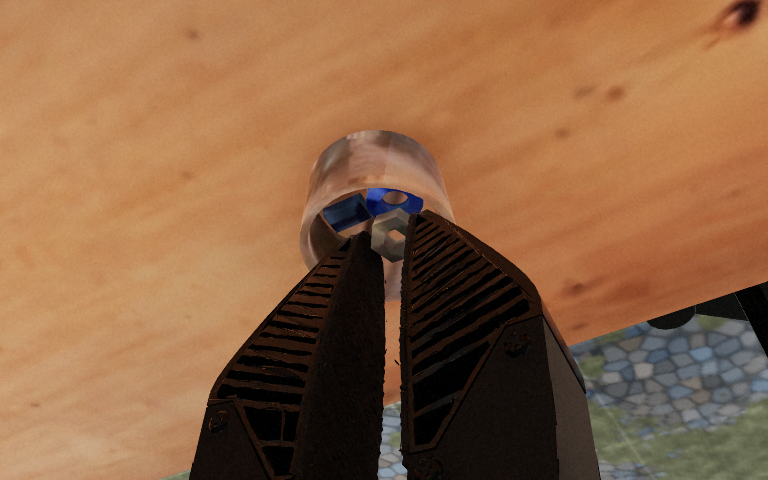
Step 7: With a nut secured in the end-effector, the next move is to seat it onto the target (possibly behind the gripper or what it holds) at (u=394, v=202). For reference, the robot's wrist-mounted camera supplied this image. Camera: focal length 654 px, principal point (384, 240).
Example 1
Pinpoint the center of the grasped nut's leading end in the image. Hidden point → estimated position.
(397, 230)
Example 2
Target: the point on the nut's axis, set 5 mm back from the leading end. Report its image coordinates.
(394, 240)
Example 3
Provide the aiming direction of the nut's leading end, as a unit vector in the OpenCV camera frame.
[0.17, -0.48, 0.86]
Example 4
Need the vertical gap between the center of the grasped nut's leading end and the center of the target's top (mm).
18.9 mm
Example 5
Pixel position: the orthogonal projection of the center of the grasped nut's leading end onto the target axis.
(394, 249)
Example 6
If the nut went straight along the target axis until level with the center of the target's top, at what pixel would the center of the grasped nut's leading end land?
(397, 184)
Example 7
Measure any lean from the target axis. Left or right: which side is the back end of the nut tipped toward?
Left
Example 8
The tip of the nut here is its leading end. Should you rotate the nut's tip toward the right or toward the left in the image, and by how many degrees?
Toward the left, 9°
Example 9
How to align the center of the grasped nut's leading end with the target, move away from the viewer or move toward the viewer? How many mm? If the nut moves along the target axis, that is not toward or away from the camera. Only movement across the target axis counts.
Away, 6.4 mm
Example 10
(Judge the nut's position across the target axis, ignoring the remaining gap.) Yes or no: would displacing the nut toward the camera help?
No
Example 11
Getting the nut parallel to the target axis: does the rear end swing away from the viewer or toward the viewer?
Away
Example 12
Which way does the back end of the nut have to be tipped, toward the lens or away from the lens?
Away from the lens
